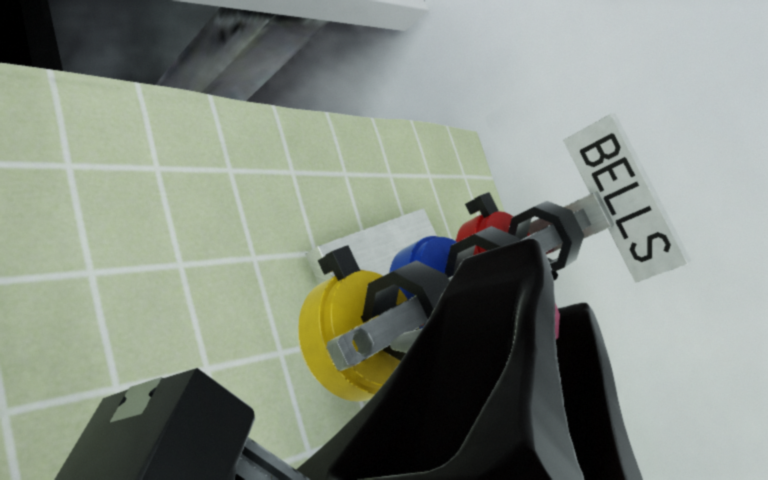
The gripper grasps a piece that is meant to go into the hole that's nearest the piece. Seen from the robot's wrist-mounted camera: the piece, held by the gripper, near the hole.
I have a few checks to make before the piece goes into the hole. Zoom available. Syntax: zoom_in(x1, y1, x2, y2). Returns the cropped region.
zoom_in(320, 310, 430, 420)
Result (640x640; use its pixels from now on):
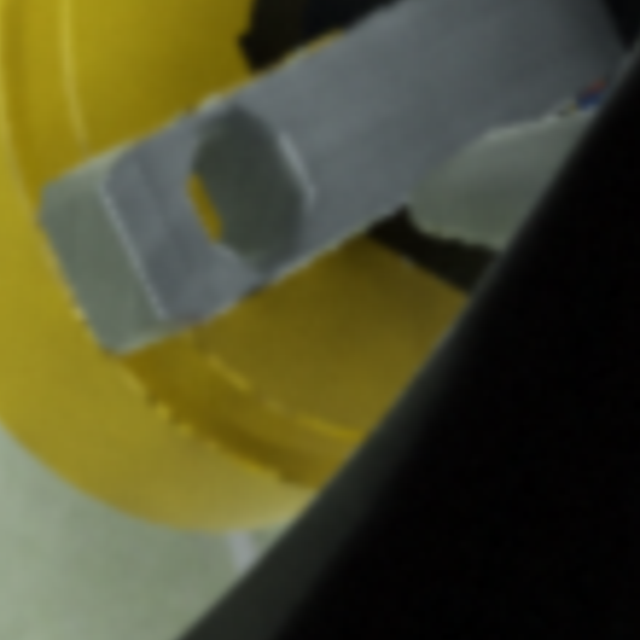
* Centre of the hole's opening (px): [249, 189]
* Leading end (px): [420, 208]
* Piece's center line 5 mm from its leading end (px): [496, 190]
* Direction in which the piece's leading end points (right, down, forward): [-0.70, 0.27, 0.67]
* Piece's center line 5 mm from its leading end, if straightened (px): [492, 179]
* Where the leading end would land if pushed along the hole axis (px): [294, 257]
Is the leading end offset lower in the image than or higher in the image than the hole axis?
Lower
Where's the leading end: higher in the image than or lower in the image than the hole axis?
Lower
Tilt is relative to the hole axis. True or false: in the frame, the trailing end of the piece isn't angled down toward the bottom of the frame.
False
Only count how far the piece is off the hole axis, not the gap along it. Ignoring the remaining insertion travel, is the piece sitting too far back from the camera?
Yes.
